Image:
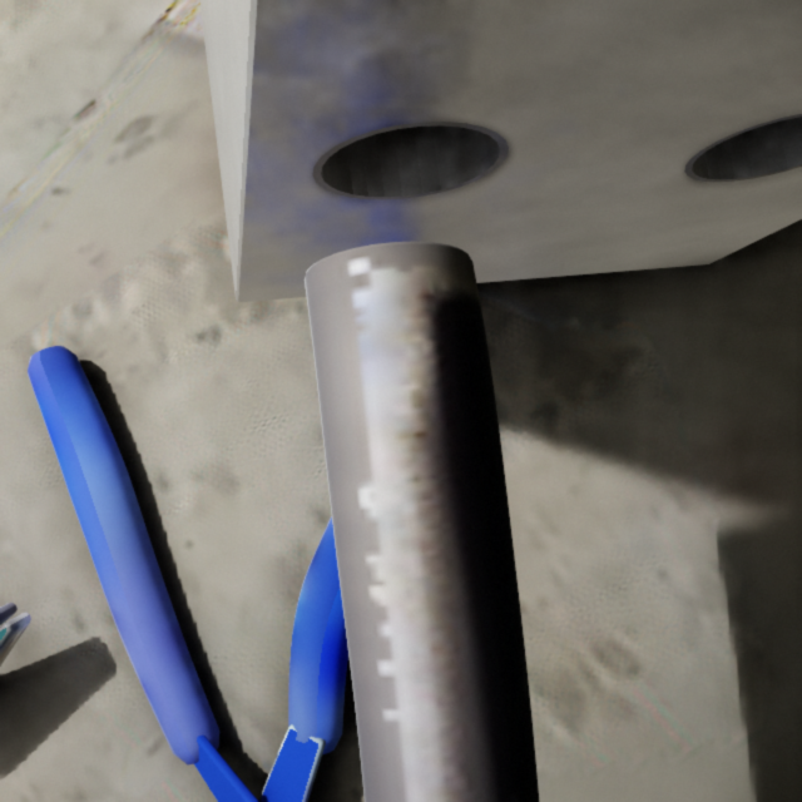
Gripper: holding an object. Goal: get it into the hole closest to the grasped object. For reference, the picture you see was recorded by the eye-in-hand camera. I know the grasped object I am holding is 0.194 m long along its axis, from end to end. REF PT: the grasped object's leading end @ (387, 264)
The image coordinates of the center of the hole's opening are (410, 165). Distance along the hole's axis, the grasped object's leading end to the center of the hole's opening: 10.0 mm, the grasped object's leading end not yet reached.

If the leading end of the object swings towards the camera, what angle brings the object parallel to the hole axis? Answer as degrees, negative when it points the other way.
-1

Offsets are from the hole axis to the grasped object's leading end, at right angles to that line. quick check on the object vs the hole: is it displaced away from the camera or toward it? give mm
away from the camera, 1.5 mm

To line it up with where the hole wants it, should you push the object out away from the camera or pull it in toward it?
Pull in

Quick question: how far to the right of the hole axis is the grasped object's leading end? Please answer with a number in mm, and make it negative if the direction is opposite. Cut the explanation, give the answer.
-4.0

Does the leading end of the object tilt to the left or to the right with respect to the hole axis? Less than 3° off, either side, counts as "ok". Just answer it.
ok

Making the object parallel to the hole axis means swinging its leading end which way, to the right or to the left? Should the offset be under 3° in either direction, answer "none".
none

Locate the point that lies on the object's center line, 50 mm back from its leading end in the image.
(447, 733)

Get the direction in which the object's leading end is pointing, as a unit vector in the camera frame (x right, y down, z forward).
[-0.13, -0.99, 0.08]

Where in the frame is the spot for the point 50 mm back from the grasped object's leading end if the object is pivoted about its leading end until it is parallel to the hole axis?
(453, 735)

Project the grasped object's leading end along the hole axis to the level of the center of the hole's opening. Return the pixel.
(375, 176)
